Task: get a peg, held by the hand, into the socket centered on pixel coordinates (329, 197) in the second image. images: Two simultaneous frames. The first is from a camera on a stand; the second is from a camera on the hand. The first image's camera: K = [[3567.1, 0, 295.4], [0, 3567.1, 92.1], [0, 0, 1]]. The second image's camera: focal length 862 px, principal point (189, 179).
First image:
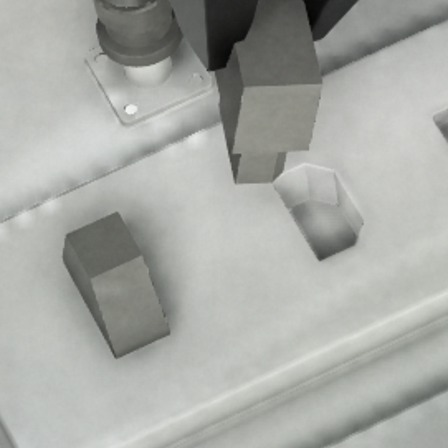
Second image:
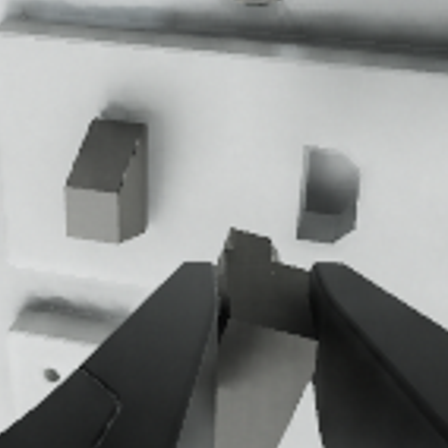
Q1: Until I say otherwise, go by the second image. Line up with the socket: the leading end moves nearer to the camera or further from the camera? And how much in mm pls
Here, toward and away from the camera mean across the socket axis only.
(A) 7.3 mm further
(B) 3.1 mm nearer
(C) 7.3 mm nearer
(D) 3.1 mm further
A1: B

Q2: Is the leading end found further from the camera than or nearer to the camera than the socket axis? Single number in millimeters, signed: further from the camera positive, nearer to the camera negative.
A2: 3.1

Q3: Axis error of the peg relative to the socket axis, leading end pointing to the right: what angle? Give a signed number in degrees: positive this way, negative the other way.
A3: -14

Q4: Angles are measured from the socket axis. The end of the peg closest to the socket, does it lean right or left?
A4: It leans left.

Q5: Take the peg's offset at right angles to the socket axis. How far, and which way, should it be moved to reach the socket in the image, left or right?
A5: 10.2 mm right

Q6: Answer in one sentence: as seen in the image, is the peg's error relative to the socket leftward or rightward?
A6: Its error is leftward.
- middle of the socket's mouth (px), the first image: (321, 206)
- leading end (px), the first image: (251, 143)
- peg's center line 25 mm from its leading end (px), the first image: (271, 38)
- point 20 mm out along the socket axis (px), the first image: (311, 138)
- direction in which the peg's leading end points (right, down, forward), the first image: [-0.13, 0.66, 0.74]
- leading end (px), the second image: (238, 279)
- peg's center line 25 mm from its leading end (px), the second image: (249, 392)
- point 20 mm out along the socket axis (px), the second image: (316, 255)
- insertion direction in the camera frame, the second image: [0.24, -0.43, 0.87]
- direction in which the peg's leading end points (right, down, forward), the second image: [0.00, -0.45, 0.89]
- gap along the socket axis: 27.8 mm
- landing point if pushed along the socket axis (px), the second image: (268, 195)
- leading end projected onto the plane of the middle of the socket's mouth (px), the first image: (267, 238)
